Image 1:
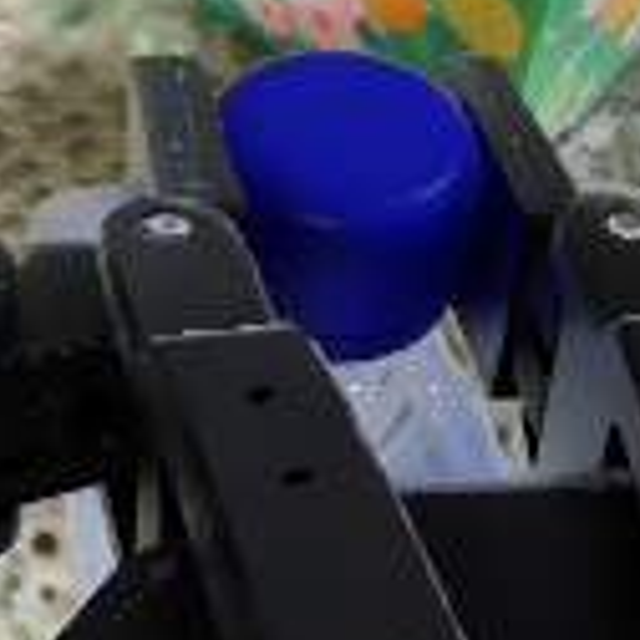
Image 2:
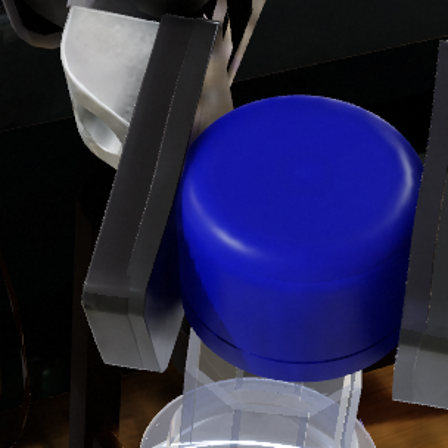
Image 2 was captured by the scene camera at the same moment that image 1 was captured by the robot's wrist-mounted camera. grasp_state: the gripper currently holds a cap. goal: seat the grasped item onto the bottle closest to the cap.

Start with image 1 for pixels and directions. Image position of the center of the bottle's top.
(329, 318)
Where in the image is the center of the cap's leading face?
(323, 265)
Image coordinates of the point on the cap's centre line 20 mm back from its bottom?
(345, 126)
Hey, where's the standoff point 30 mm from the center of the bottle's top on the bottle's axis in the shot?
(359, 173)
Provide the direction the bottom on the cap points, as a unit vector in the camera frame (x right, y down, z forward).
[0.02, 0.72, 0.69]
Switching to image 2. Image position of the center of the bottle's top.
(275, 354)
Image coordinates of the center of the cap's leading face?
(300, 287)
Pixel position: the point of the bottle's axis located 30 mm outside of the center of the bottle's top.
(303, 157)
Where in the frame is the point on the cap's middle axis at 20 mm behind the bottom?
(304, 175)
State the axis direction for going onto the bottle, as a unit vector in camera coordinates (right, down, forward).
[-0.16, 0.75, 0.64]
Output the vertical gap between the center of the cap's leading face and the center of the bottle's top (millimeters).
11.6 mm
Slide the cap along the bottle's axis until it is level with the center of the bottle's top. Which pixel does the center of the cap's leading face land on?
(289, 358)
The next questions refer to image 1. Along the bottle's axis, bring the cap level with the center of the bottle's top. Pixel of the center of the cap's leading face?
(313, 316)
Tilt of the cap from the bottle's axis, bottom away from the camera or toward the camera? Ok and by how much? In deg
Toward, 14.0 degrees
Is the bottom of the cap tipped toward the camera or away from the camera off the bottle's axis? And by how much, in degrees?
Toward, 14.0 degrees
